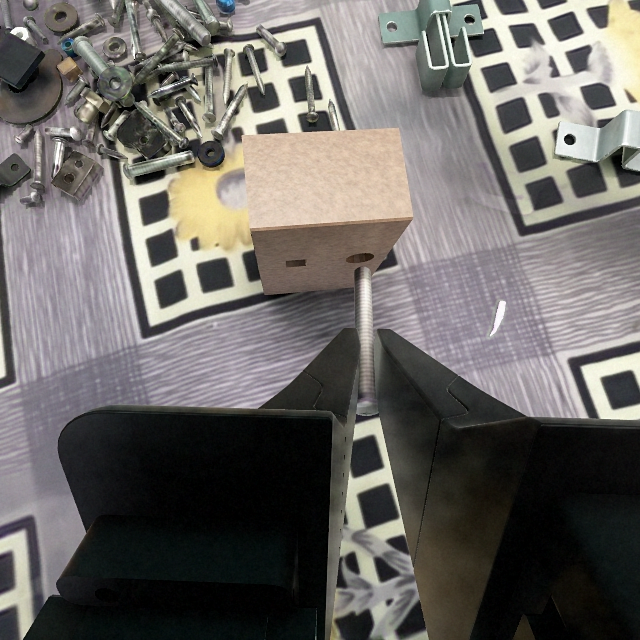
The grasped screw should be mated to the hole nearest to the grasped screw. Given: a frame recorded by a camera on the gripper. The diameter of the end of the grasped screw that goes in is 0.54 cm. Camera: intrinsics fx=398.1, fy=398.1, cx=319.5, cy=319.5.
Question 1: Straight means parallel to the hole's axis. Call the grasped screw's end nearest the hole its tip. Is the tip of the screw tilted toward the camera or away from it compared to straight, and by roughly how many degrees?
Away from the camera, 22.9°

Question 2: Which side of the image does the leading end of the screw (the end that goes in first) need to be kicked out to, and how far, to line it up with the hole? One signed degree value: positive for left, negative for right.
4.7°

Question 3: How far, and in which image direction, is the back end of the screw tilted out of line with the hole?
4.7° to the left
